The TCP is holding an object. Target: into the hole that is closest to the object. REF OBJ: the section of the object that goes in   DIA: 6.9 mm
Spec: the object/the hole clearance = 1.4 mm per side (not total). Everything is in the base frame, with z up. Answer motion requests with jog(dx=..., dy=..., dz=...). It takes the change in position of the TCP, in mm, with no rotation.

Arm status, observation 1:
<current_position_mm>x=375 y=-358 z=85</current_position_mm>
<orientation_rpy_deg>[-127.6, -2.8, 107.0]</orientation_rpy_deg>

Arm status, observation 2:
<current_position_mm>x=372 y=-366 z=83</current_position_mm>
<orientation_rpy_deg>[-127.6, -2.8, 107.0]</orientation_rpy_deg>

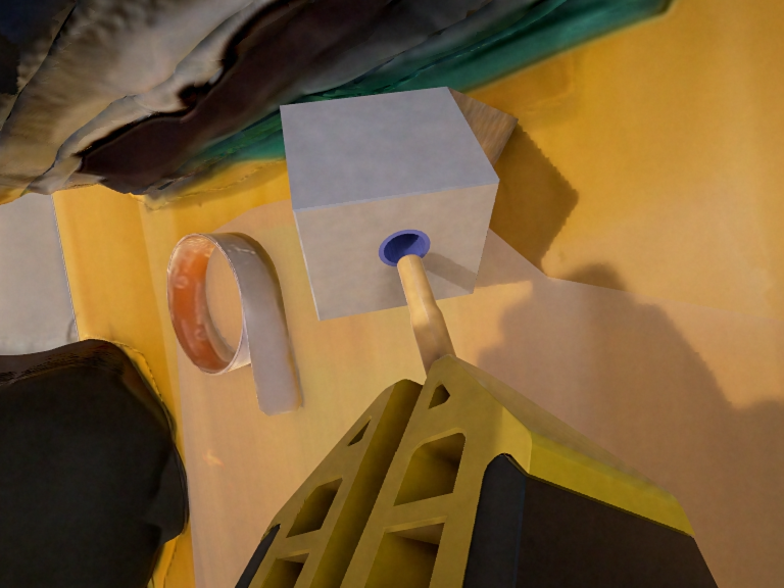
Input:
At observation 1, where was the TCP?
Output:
x=375 y=-358 z=85
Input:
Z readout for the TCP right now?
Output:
83
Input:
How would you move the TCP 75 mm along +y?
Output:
jog(dx=0, dy=75, dz=0)
